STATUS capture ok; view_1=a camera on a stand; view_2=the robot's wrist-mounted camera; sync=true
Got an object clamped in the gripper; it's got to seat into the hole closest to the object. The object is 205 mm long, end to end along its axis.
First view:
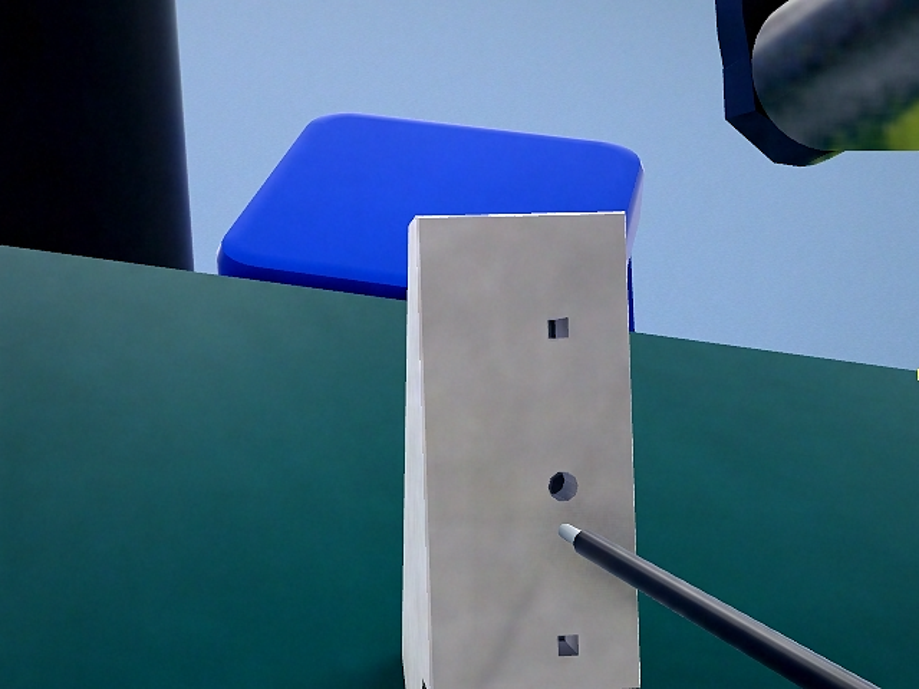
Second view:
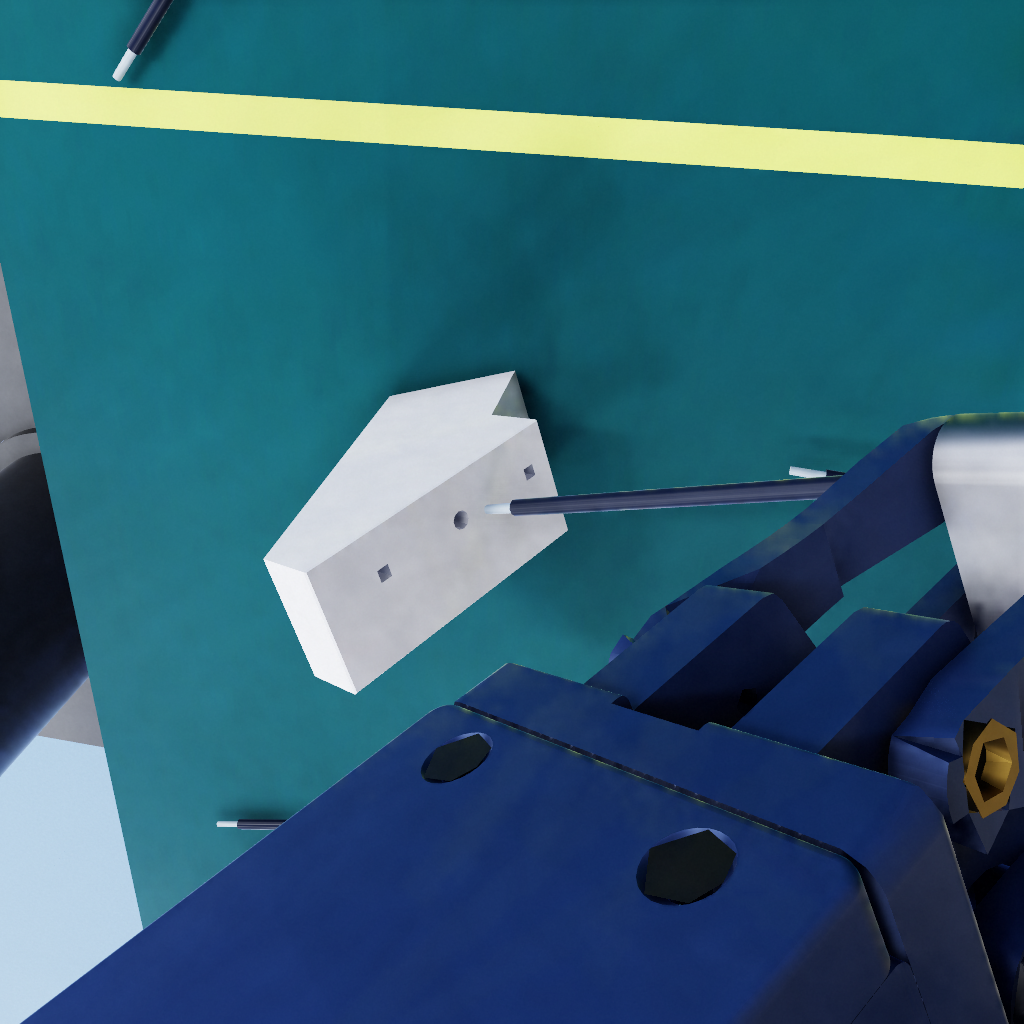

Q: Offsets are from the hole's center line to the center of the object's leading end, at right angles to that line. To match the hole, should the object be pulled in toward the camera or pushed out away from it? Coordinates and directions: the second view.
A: Pulled in

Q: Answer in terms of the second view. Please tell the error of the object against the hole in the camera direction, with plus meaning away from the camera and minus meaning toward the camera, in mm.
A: +5.6 mm

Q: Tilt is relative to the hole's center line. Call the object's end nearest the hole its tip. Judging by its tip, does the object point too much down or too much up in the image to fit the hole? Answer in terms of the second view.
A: down

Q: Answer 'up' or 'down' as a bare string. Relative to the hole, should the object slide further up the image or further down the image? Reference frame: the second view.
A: down

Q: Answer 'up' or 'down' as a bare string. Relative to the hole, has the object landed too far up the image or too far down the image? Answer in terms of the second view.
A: up

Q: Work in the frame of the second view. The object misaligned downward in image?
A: No
